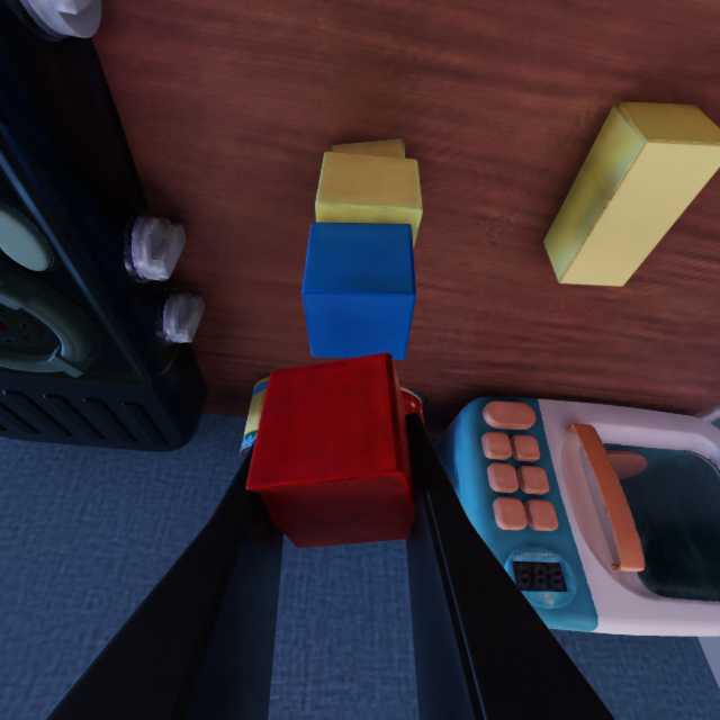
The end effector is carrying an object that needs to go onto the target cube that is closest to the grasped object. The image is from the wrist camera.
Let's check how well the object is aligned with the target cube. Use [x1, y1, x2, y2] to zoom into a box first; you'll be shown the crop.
[120, 280, 450, 610]
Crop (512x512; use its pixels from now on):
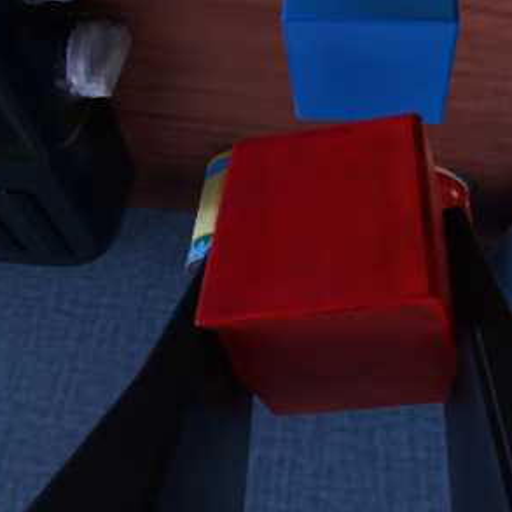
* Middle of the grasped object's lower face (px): (347, 187)
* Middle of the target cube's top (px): (369, 77)
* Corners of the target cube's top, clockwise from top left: (278, 16), (463, 22), (443, 126), (295, 121)
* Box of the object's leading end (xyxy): [228, 108, 449, 249]
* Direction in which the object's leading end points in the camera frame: [0.00, -0.71, 0.71]
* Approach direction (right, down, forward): [0.04, -0.82, 0.57]
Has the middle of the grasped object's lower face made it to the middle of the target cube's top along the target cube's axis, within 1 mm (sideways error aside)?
No
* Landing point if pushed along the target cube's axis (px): (354, 87)
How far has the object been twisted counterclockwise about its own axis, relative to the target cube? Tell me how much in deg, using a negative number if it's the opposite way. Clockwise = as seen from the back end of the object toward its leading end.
13
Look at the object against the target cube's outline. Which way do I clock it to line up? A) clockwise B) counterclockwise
A
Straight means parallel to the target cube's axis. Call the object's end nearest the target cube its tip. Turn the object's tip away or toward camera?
toward
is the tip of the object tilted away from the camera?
yes
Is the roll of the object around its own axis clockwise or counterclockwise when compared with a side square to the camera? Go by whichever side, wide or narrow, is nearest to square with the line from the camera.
Counterclockwise
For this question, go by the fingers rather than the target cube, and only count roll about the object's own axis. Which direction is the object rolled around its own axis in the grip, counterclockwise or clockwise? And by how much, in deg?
13° counterclockwise
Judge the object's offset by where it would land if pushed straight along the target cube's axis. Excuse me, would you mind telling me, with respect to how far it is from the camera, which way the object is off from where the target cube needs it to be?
Too far from the camera
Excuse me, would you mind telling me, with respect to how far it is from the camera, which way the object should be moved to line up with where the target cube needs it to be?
Nearer the camera
